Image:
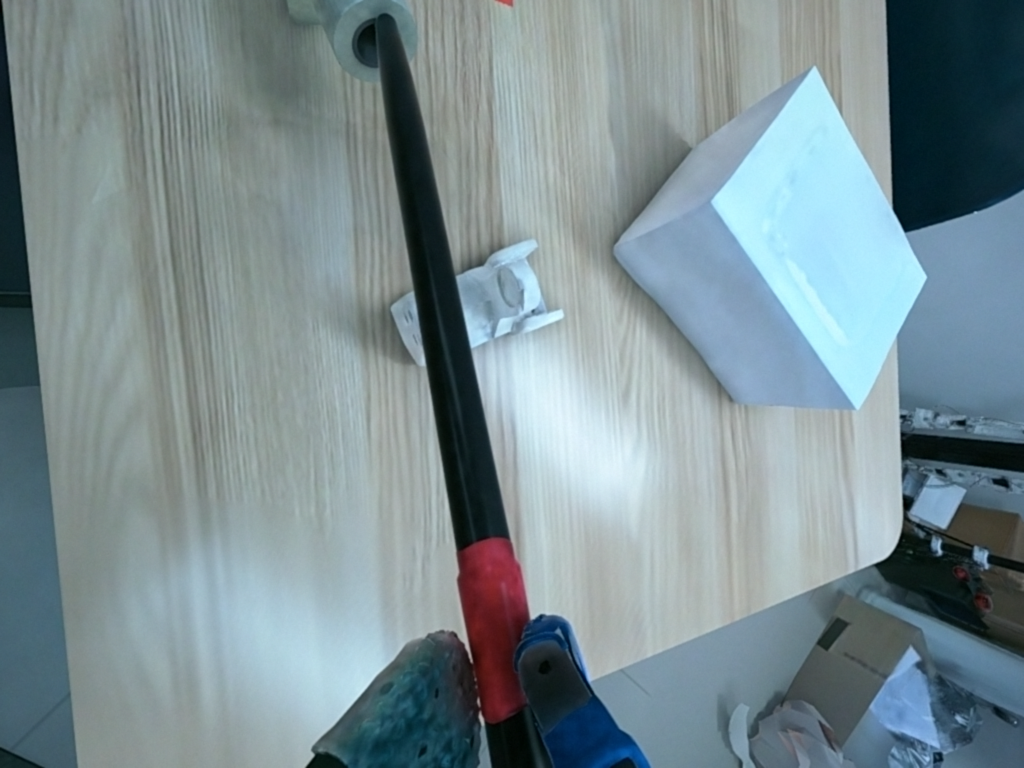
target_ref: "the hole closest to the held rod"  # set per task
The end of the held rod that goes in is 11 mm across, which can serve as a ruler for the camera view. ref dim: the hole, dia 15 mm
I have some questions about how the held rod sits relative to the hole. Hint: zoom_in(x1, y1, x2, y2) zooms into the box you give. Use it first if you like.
zoom_in(340, 0, 470, 130)
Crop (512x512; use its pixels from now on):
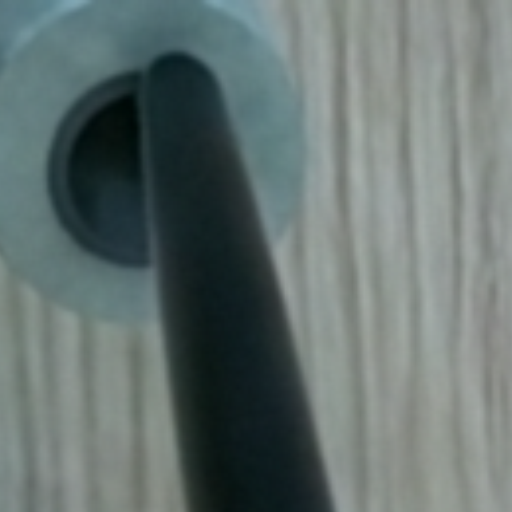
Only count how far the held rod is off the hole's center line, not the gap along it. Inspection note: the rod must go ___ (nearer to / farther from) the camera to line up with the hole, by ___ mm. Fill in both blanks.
Farther from, 6.4 mm
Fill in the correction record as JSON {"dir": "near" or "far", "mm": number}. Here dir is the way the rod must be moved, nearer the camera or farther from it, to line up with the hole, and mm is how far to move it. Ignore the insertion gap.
{"dir": "far", "mm": 6.4}
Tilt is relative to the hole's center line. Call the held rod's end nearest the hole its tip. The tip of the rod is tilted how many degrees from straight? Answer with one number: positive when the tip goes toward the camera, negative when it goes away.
-16°
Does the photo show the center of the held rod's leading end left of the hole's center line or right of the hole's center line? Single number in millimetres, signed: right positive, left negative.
6.0
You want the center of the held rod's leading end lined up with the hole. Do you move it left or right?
Left
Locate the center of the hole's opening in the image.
(147, 174)
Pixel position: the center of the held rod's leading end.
(180, 85)
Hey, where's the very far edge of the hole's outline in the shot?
(179, 242)
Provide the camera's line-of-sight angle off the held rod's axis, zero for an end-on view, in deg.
28
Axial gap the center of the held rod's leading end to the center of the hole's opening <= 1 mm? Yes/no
Yes
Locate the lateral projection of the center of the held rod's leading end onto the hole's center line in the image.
(149, 179)
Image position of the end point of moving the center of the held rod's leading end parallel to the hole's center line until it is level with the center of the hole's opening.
(178, 80)
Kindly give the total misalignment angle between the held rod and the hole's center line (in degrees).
19
